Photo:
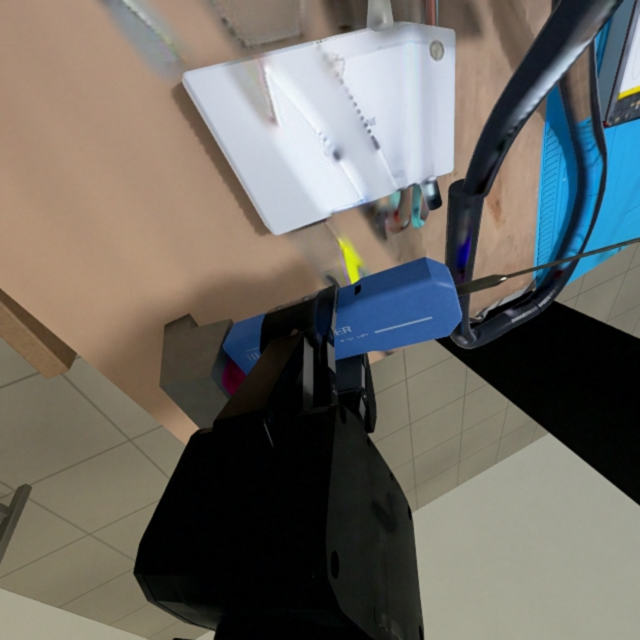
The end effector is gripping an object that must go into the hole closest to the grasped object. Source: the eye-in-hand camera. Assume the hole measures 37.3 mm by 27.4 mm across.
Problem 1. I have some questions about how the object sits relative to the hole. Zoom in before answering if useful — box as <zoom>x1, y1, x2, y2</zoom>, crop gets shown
<zoom>150, 240, 460, 550</zoom>
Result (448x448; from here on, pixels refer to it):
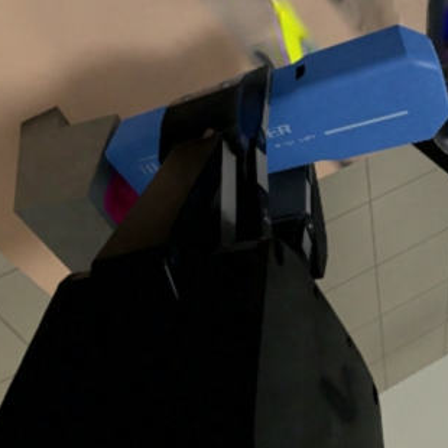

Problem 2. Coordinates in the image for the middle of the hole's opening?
(132,208)

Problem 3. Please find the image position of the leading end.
(131,161)

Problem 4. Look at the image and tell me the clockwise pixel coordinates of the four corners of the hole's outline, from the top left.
(121,160), (154,210), (143,256), (106,205)

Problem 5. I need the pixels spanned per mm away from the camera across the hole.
1.0

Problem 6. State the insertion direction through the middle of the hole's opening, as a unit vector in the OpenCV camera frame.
[-0.96, 0.22, 0.19]

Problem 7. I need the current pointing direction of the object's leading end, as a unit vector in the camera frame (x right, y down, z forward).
[-0.90, 0.26, 0.36]

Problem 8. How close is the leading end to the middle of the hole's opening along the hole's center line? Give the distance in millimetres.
4.9 mm

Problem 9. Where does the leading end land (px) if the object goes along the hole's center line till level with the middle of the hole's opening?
(122,164)

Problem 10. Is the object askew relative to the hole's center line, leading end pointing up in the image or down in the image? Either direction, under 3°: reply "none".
none

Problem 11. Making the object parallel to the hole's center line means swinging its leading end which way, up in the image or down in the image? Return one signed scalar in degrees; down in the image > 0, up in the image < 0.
-2

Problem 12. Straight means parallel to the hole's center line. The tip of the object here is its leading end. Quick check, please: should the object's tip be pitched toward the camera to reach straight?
Yes

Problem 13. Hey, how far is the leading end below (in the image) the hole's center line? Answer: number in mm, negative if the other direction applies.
-21.1

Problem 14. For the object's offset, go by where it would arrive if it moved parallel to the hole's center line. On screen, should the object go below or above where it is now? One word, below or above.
below
